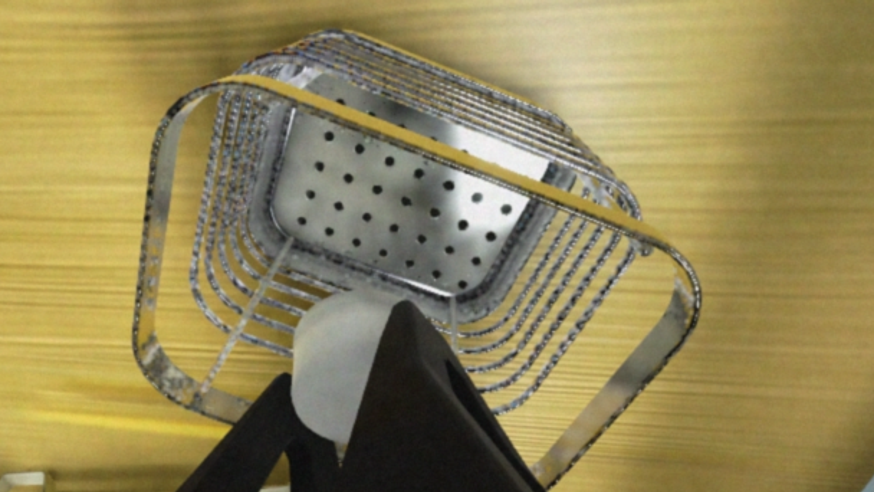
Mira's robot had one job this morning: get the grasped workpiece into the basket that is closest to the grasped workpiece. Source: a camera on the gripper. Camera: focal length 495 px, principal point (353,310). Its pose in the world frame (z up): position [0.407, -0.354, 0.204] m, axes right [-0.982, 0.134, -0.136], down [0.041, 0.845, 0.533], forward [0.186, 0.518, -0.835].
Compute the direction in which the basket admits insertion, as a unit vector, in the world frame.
[0.00, 0.00, -1.00]
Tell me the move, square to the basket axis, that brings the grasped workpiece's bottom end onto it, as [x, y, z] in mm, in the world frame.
[-6.8, -8.5, 0.0]
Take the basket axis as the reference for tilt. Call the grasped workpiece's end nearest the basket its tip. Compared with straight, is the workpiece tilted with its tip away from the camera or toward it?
It's tilted with its tip toward the camera.
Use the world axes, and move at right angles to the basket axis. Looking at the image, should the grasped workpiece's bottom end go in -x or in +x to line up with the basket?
-x
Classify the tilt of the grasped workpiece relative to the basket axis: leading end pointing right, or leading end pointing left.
left
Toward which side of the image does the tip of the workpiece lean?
Left
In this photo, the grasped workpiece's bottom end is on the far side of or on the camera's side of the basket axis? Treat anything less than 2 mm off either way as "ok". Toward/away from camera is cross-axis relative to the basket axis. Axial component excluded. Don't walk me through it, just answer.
far side
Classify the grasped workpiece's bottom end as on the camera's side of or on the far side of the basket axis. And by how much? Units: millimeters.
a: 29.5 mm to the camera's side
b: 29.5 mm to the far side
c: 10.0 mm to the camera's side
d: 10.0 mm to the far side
d
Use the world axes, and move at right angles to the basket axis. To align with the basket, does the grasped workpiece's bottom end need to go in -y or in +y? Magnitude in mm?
8.5 mm -y
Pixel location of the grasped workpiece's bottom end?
(362,343)
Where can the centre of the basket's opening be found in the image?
(393,269)
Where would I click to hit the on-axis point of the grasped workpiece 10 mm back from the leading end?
(363,374)
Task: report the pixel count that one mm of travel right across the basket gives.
4.0
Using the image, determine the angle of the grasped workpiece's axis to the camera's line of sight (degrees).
41
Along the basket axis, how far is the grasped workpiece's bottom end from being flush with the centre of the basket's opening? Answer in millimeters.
19.6 mm
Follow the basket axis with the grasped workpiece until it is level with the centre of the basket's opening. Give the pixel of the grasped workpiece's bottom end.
(371,299)
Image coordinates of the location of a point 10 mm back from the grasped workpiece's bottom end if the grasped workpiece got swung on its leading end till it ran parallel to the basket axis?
(356,371)
